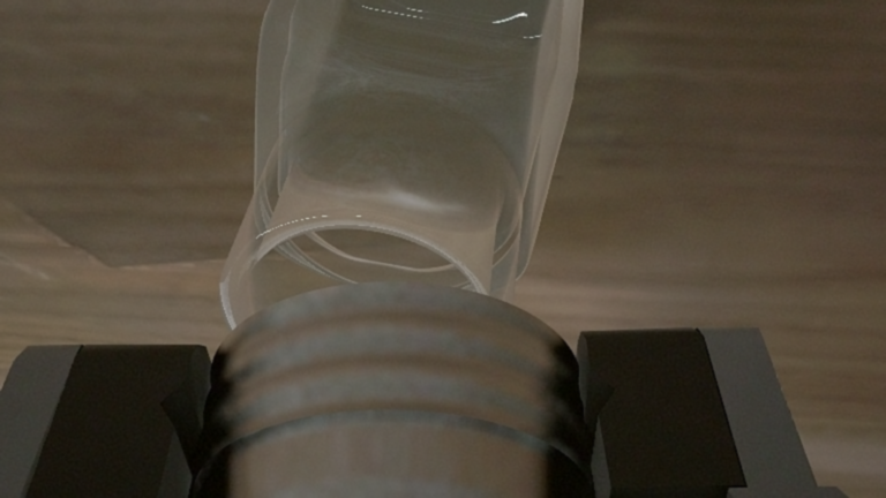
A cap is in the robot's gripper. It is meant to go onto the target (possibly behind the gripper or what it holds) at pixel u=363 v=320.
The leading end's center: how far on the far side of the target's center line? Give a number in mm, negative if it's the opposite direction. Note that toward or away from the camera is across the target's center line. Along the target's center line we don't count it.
-5.3
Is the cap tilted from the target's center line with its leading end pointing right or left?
Left
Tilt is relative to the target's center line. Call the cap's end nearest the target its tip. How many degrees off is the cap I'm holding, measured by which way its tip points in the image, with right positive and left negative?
-8°
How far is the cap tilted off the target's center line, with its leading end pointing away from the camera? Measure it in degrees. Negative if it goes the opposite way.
-7
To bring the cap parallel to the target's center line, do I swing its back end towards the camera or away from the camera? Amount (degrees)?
7° towards
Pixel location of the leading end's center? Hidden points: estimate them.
(396,392)
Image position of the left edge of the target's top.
(216,288)
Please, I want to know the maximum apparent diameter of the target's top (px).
295
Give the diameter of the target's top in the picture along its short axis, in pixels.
202
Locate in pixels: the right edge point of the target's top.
(508,352)
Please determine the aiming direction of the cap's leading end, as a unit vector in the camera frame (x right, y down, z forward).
[-0.01, -0.77, 0.63]
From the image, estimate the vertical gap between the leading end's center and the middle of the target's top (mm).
12.6
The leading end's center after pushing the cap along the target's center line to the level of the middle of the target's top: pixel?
(416,294)
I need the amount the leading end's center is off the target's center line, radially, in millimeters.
7.1
